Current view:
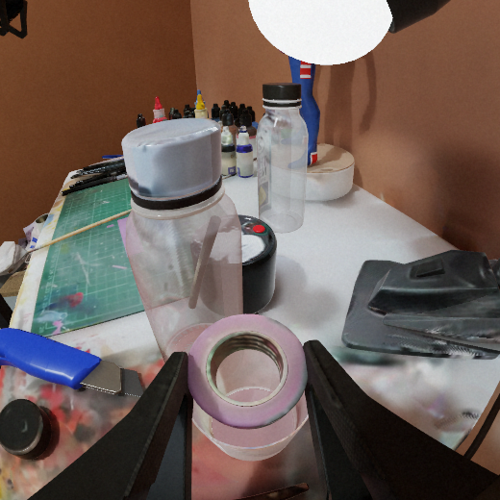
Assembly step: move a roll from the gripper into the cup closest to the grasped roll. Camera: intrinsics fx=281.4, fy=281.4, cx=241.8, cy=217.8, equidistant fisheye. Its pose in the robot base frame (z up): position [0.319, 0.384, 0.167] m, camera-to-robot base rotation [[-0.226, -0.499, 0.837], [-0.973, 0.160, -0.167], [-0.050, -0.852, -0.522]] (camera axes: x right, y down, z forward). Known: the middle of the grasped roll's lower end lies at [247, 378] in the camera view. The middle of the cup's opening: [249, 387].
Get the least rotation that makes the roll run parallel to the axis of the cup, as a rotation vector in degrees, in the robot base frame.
[2, 13, 0]
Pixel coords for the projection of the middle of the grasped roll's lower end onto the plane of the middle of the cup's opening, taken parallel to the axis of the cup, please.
[248, 384]
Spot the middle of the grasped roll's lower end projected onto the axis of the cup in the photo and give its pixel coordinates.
[249, 380]
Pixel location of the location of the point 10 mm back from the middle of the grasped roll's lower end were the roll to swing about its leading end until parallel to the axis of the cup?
[246, 366]
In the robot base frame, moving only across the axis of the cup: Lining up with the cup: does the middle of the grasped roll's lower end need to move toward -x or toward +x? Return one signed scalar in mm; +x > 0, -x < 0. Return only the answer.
-1
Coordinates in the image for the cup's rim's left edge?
[185, 389]
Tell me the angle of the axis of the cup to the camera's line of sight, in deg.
24
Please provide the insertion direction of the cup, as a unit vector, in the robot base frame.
[0.00, 0.00, -1.00]
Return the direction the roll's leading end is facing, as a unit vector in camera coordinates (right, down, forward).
[0.04, 0.71, 0.70]
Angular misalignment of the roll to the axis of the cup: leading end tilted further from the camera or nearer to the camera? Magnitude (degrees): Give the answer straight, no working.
13° further
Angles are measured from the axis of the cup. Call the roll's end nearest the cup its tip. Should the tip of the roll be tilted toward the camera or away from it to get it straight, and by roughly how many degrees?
Toward the camera, 13°
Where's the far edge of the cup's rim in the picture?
[245, 336]
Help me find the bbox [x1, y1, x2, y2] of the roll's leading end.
[194, 330, 301, 428]
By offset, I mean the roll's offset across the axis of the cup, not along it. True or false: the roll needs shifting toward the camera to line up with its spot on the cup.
True
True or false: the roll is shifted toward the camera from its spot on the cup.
False
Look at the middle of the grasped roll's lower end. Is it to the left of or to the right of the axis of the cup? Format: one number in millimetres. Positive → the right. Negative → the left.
0
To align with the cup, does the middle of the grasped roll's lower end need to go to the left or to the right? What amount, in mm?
0 mm
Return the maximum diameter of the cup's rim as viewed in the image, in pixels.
128
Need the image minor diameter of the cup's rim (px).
109
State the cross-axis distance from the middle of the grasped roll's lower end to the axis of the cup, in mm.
1
